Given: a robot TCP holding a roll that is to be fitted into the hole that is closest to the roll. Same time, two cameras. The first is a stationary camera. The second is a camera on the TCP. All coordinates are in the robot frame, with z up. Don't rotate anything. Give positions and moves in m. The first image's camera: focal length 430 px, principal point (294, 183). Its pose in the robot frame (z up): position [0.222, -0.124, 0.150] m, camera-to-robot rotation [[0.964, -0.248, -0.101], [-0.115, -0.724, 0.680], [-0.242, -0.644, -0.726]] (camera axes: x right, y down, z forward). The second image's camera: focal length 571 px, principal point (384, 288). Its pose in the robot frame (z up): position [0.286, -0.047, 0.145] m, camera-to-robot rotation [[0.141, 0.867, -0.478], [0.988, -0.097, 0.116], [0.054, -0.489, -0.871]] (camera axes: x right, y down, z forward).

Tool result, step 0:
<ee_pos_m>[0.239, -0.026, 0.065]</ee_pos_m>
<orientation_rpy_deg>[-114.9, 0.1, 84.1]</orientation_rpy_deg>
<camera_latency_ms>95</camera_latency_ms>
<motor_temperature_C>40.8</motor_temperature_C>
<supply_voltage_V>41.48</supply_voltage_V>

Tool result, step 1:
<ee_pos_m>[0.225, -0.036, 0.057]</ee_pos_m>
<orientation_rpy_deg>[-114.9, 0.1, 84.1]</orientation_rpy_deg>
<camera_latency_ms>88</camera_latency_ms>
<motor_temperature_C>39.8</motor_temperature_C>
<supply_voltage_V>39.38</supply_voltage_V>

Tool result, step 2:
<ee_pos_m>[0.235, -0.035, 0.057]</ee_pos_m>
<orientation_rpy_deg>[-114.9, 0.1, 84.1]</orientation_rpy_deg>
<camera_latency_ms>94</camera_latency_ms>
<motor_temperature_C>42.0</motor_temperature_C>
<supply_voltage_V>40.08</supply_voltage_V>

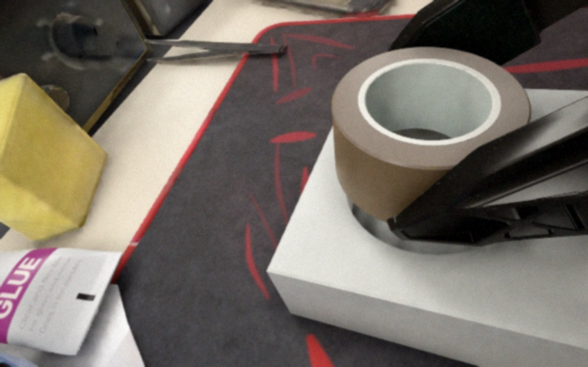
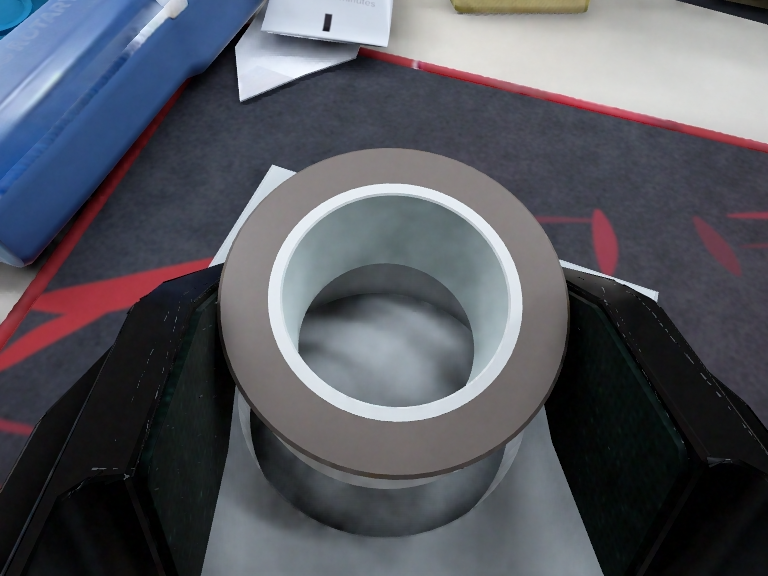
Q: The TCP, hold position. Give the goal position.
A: [0.235, -0.035, 0.057]
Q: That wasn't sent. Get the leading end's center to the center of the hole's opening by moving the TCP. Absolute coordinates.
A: [0.239, -0.036, 0.049]
